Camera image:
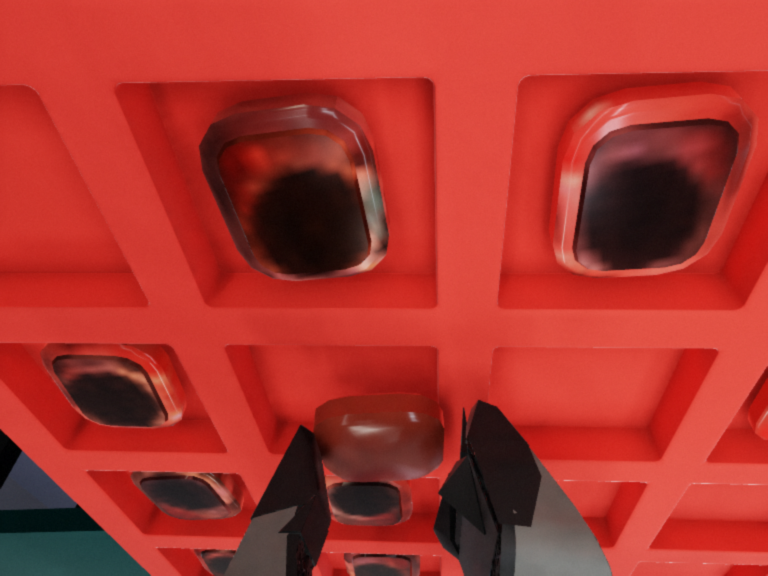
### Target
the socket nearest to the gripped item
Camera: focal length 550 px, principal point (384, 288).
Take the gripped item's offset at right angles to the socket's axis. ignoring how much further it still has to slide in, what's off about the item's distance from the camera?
it's too far
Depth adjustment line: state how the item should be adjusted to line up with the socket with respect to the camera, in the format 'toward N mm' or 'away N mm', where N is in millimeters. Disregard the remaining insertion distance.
toward 1.9 mm
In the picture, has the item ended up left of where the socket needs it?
No
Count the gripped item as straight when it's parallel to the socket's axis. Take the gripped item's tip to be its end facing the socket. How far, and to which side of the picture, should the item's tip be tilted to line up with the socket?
4° to the right
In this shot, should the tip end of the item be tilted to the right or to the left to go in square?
It should be tilted to the right.
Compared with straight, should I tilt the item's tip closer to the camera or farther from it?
Farther from the camera.
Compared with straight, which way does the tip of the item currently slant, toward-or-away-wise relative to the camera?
Toward the camera
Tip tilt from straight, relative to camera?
6° toward the camera.
